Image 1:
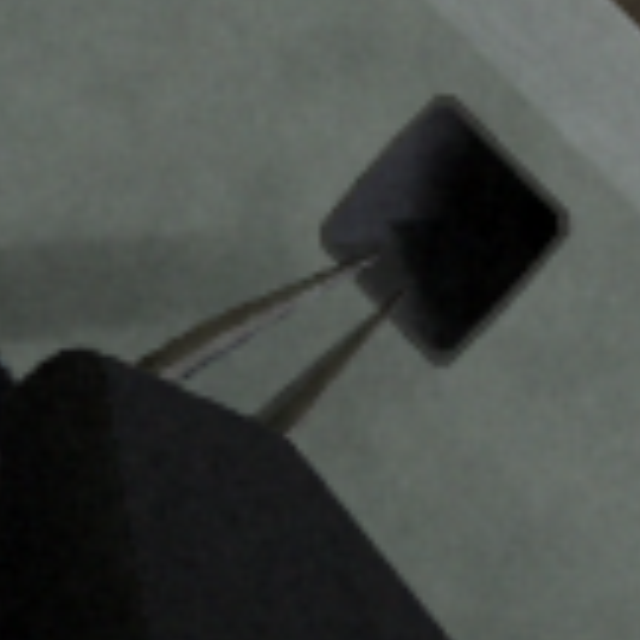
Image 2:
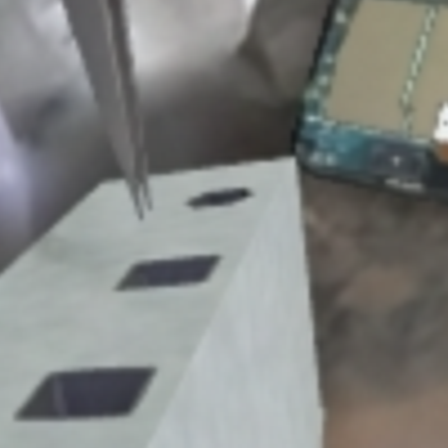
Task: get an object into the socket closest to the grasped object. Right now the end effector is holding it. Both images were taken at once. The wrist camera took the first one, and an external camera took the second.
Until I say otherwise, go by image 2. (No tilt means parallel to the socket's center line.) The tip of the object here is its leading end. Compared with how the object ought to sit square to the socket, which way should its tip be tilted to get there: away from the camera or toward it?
Toward it
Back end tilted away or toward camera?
toward
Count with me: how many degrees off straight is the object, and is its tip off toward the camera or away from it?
10 degrees, away from the camera.
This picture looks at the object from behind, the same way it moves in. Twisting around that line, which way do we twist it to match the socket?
Counterclockwise.
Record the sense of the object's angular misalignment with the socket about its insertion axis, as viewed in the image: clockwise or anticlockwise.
clockwise
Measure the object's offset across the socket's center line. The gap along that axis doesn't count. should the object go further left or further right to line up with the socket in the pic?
further right
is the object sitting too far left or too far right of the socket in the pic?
too far left
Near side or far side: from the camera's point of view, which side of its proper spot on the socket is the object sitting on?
Near side
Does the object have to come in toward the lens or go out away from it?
out
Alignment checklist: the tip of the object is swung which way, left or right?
right
